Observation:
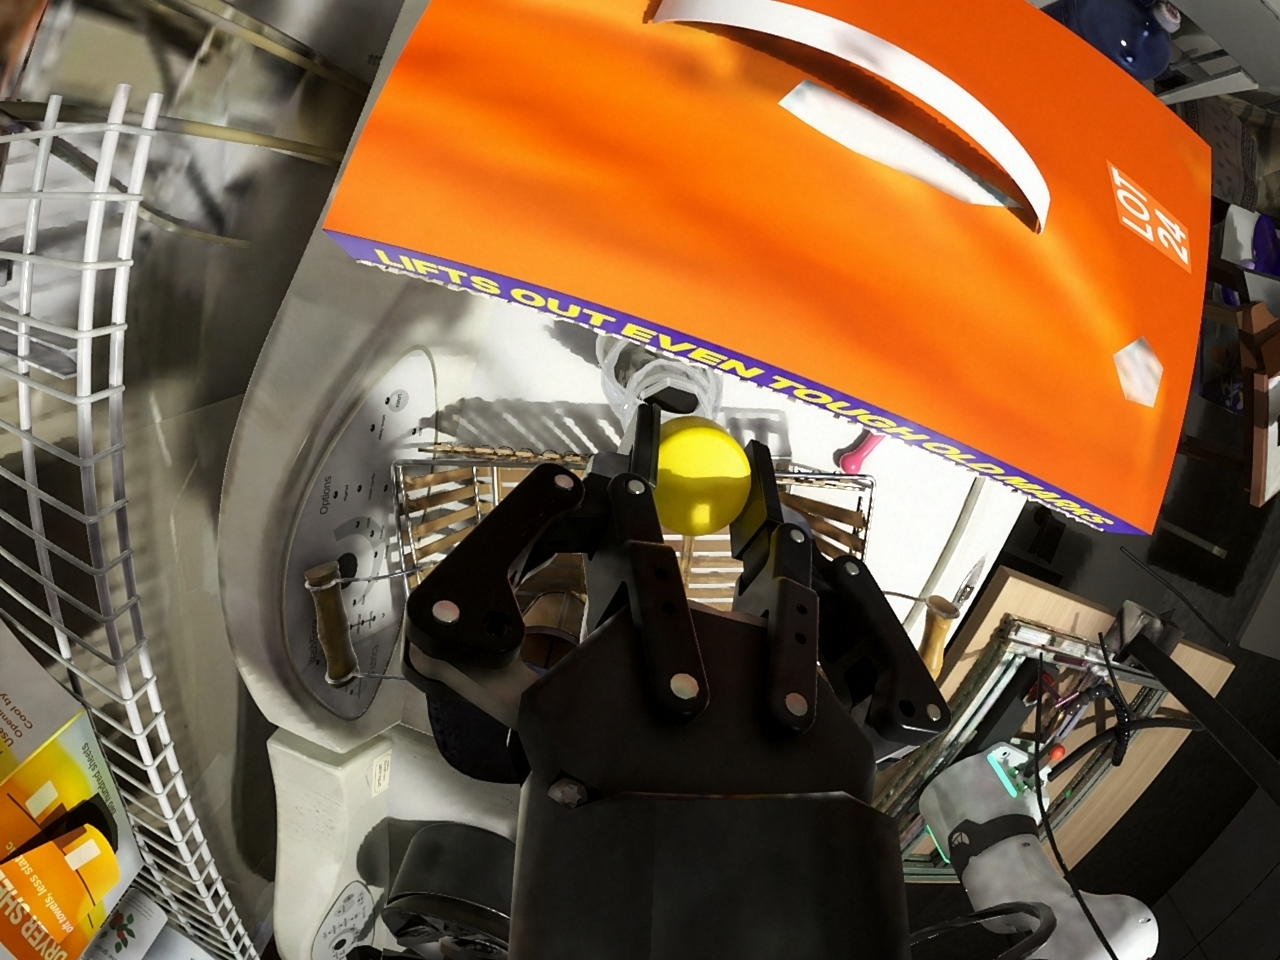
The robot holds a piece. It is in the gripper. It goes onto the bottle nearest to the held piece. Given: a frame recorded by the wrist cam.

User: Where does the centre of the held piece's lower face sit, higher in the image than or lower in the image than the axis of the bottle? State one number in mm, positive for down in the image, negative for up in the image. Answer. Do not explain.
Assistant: 9
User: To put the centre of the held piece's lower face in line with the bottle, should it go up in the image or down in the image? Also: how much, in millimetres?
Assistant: 9 mm up
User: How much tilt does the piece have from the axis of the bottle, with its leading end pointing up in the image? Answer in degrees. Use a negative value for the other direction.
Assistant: -1
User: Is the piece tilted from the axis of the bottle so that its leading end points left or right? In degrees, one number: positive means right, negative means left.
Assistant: -8
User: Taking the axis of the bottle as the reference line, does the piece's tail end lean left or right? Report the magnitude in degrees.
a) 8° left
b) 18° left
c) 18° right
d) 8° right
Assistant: d
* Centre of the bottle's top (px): (672, 422)
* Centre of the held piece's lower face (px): (689, 469)
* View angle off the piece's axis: 20°
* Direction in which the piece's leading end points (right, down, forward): [-0.11, -0.30, 0.95]
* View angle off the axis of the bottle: 13°
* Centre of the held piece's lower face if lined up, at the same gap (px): (674, 443)
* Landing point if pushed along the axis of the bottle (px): (685, 444)
